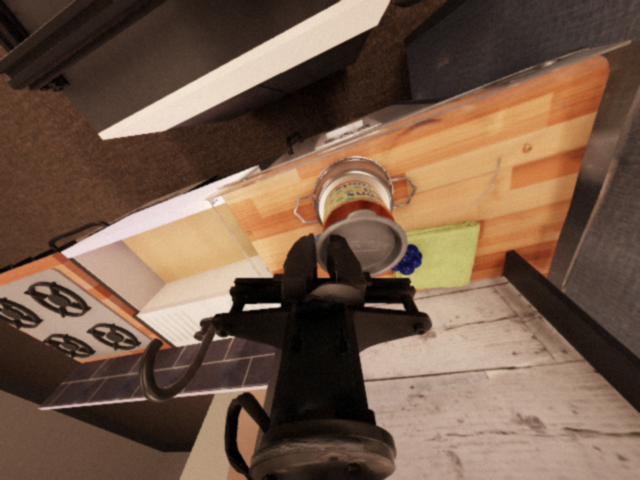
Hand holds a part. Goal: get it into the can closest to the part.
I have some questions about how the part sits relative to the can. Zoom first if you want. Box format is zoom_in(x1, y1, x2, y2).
zoom_in(270, 140, 440, 310)
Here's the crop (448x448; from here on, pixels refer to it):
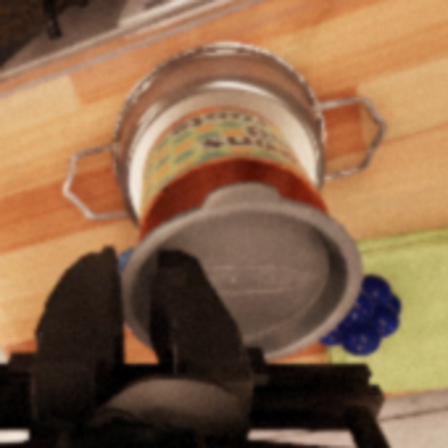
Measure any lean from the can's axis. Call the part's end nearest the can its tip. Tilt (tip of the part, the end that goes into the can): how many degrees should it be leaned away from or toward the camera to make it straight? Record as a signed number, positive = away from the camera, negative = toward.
11°
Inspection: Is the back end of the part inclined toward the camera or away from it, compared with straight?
The back end is inclined 11° away from the camera.
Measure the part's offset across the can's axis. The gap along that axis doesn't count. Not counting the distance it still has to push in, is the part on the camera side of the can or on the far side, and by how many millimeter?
On the camera side, 6.8 mm.
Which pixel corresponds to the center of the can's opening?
(232, 246)
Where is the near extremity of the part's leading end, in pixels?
(220, 205)
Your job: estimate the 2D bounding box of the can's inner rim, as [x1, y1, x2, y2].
[141, 159, 326, 318]
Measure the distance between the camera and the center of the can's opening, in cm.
18.1 cm
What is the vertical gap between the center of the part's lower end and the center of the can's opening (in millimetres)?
28.3 mm
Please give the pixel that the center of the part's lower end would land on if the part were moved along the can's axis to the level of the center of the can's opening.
(225, 229)
